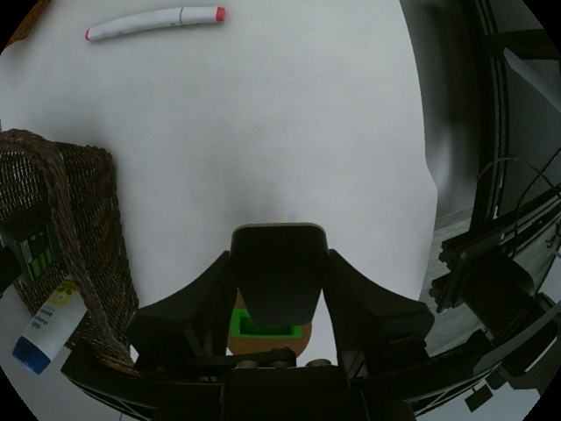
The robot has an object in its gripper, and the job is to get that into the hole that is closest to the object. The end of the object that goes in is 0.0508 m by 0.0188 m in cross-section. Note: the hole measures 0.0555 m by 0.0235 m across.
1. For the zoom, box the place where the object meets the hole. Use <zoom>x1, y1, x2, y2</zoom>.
<zoom>220, 200, 420, 400</zoom>
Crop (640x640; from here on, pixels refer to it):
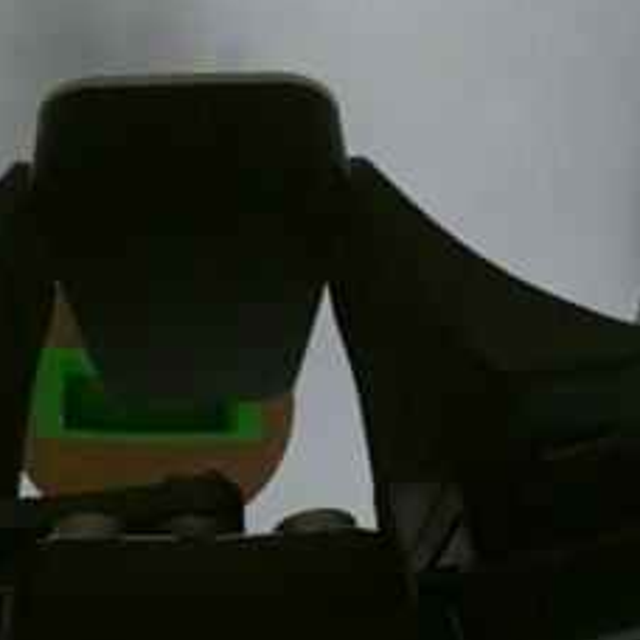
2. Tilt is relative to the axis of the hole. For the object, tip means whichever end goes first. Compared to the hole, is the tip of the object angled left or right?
Right.
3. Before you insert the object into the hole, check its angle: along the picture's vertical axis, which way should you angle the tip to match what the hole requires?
Up
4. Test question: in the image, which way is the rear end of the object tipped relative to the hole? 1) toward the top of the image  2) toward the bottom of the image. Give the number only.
1
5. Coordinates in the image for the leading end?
(198, 375)
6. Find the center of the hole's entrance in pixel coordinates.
(149, 396)
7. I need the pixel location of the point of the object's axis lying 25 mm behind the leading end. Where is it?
(196, 341)
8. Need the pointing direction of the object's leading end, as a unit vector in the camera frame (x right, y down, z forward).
[0.02, 0.74, 0.67]
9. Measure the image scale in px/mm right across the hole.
3.2
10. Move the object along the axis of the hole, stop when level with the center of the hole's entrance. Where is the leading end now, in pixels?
(187, 397)
